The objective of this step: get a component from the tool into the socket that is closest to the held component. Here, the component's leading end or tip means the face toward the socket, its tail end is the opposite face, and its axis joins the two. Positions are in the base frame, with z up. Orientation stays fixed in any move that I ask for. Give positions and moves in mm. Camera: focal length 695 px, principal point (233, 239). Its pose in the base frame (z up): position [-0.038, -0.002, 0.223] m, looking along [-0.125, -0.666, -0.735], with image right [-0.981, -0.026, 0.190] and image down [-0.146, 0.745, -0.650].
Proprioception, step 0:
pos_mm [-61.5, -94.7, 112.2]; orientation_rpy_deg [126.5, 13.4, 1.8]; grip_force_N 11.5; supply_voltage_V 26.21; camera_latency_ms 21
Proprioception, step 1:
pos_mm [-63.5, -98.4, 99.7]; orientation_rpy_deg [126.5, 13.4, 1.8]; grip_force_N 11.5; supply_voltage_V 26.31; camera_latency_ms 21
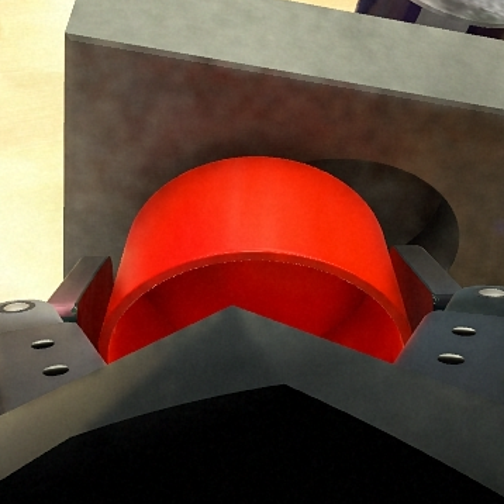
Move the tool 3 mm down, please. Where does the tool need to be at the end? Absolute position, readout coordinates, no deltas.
[-63.5, -98.4, 96.7]

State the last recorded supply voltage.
26.31 V
